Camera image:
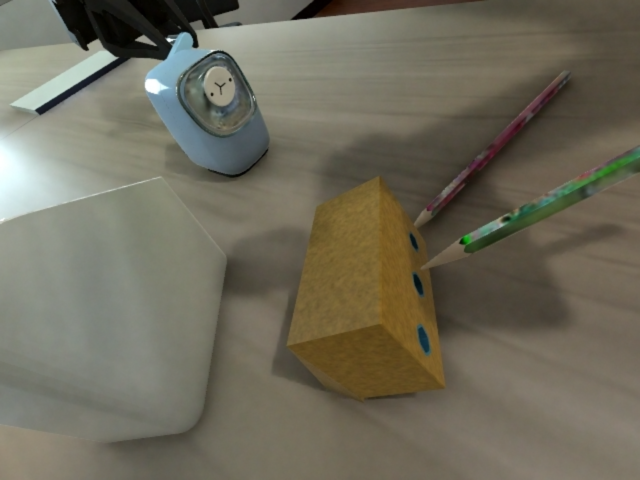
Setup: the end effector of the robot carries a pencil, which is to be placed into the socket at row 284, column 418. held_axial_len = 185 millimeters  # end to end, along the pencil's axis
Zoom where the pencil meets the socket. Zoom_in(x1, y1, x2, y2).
zoom_in(370, 200, 520, 350)
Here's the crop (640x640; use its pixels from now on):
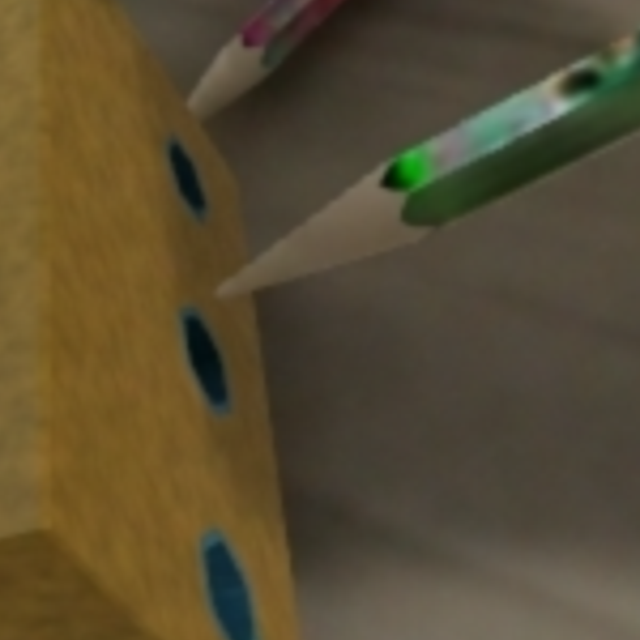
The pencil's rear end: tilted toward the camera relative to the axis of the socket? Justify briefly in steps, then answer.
If it were straight, the pencil would be seen about 75° from end-on
It's seen about 71° from end-on
Its rear end leans 75 - 71 = 4° toward the camera, so its leading end points away from the camera
Final answer: Yes
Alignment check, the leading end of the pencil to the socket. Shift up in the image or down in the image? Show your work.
Leading end at (217, 295), socket at (205, 360)
Gap along the axis ≈ 5.3 mm
Pushed straight in, it lands at (164, 311)
Its miss has a component of 58.4 px up in the image
Scale that way ≈ 10.55 px/mm
Offset = 58.4 / 10.55 = 5.5 mm
Final answer: Down
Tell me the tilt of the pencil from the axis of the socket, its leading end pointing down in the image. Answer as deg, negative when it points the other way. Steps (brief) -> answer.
Leading end at (217, 295)
30 mm back along its center line: (536, 134)
If it were straight, that would be at (566, 187)
The difference has a component of 58.6 px up in the image
At about 12.4 px/mm, that's 58.6 / 12.4 = 4.7 mm
Its rear end leans asin(4.7 / 30) = 9° that way, so its leading end points down in the image
Final answer: 9
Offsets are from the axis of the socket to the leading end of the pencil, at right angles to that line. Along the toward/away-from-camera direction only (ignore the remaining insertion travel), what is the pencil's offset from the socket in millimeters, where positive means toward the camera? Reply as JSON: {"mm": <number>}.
{"mm": 7.5}
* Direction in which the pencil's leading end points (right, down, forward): [-0.71, 0.48, 0.52]
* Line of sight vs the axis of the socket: 74 degrees
